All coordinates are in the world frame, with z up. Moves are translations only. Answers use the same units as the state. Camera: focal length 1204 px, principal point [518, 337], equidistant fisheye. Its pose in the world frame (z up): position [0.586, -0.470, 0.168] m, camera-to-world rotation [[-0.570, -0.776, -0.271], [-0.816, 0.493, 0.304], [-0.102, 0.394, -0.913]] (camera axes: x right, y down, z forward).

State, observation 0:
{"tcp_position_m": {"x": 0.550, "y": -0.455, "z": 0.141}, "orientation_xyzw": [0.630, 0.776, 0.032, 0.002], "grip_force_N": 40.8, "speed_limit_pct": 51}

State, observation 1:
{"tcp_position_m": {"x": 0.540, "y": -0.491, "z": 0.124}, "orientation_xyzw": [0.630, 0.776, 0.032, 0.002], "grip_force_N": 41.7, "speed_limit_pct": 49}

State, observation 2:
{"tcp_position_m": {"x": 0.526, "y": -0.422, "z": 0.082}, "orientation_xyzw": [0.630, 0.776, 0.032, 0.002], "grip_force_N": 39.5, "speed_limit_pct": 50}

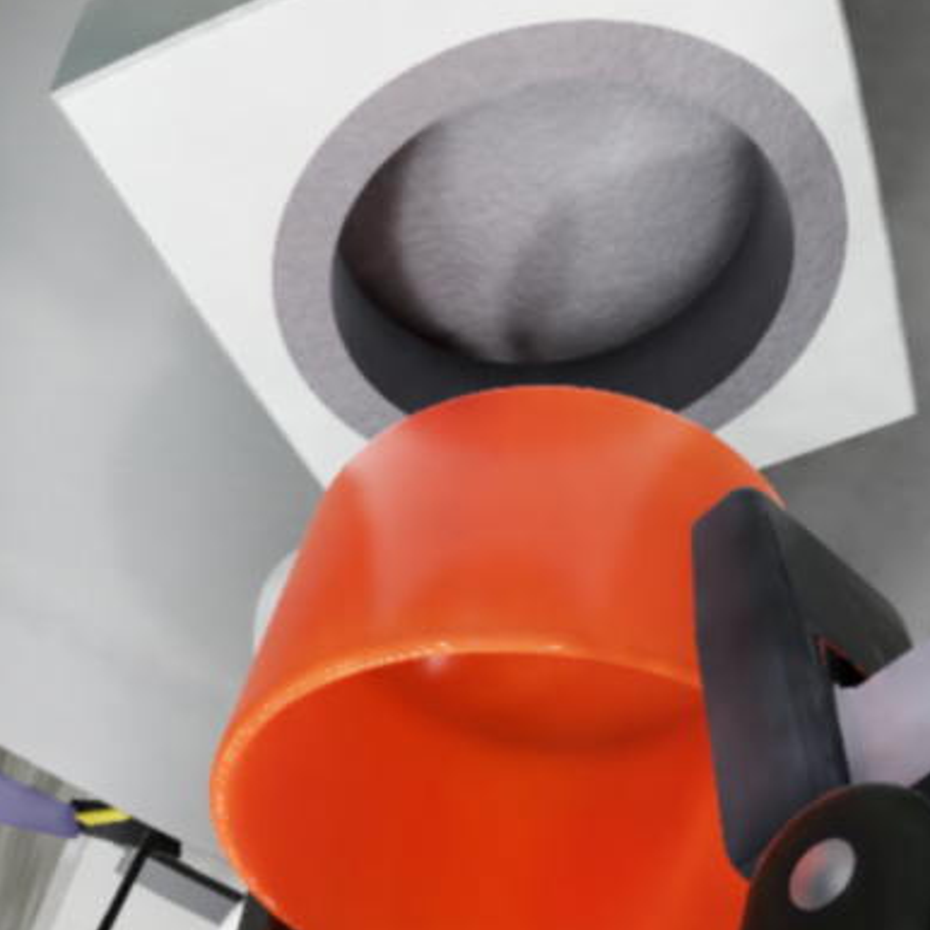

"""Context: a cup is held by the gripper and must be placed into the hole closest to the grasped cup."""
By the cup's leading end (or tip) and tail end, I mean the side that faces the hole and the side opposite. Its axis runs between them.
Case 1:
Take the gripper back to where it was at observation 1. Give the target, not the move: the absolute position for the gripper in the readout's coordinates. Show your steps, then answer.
Now at {"x": 0.526, "y": -0.422, "z": 0.082}
Move by {"x": 0.014, "y": -0.069, "z": 0.042}
x: 0.526 + 0.014 = 0.540
y: -0.422 - 0.069 = -0.491
z: 0.082 + 0.042 = 0.124
Answer: {"x": 0.540, "y": -0.491, "z": 0.124}
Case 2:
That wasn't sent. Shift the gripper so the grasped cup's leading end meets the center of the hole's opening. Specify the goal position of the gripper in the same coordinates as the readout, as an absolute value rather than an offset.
{"x": 0.543, "y": -0.433, "z": 0.050}
